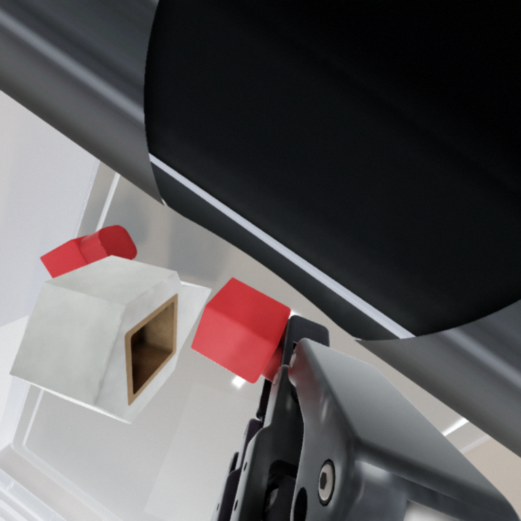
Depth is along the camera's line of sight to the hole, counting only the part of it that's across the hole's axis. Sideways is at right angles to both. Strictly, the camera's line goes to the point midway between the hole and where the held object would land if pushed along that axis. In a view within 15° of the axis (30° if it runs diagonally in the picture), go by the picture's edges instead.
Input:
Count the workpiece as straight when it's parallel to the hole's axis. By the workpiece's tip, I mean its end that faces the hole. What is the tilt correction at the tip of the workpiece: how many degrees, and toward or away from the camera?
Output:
9° away from the camera

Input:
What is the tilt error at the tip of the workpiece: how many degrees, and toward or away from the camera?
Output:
9° toward the camera

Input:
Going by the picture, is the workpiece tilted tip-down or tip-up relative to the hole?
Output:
tip-up

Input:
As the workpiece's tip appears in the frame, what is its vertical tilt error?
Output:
Tip tilted up

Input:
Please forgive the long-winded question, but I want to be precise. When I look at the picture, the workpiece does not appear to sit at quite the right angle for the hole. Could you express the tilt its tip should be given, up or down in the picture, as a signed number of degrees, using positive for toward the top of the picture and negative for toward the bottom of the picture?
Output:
-13°

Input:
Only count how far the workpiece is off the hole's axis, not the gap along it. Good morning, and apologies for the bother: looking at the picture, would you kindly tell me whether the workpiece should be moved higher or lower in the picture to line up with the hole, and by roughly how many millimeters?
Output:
Lower, by 25 mm

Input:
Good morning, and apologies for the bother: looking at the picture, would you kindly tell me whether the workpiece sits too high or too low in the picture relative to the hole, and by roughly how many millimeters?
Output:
Too high, by 25 mm

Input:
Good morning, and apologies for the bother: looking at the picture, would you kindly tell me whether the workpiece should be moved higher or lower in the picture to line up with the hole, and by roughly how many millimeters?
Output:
Lower, by 25 mm
